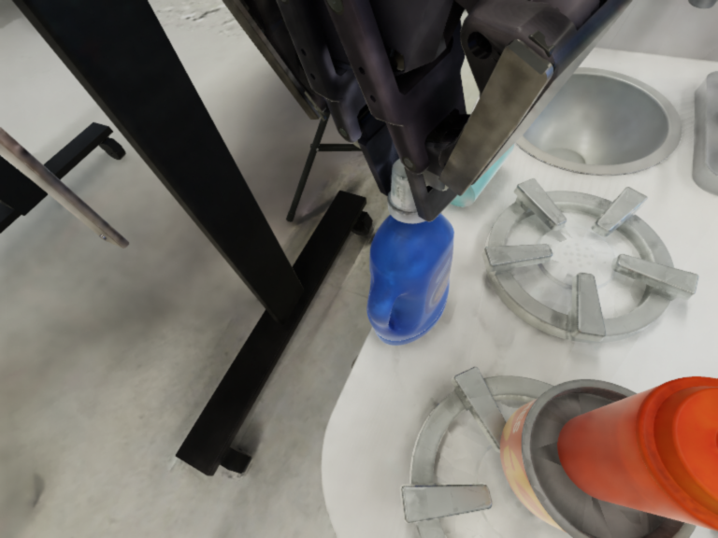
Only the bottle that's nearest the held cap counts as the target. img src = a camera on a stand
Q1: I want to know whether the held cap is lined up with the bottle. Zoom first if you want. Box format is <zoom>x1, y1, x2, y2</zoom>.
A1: <zoom>360, 170, 460, 270</zoom>
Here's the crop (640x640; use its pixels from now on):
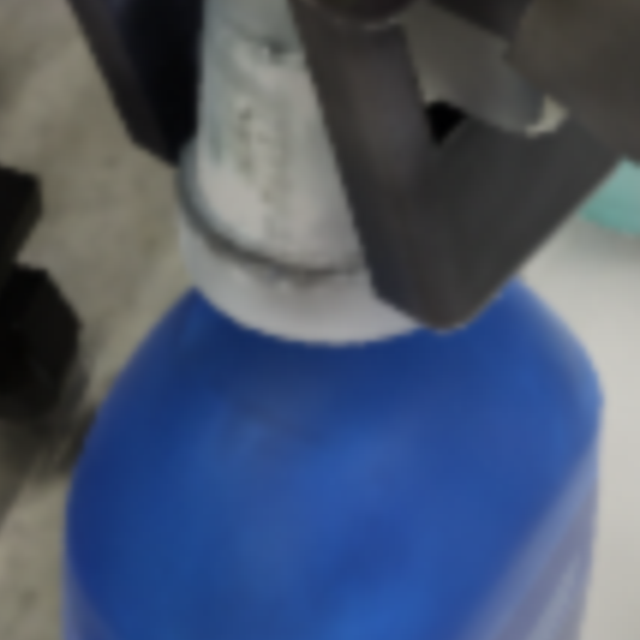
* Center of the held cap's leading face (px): (340, 235)
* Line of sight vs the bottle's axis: 38 deg
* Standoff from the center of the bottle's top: 7.0 mm
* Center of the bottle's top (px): (315, 345)
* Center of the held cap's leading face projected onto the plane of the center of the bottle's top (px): (338, 291)
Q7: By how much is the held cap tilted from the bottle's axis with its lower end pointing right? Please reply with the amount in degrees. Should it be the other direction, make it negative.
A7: +2
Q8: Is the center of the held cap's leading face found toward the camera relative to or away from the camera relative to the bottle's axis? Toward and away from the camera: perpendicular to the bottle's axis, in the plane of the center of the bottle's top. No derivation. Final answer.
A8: Away
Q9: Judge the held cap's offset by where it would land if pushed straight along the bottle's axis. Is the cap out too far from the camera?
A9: Yes
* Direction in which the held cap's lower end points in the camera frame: [0.12, 0.63, 0.77]
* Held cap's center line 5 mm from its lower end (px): (339, 186)
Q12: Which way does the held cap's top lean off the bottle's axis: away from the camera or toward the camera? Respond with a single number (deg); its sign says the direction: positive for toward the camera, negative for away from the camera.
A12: -9
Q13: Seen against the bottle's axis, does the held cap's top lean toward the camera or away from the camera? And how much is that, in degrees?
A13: Away, 9 deg
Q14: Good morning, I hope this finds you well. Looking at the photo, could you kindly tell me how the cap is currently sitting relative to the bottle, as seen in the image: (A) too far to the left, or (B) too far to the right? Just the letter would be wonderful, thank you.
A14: B
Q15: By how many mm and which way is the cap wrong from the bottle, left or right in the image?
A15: 1.7 mm right
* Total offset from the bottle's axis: 5.8 mm
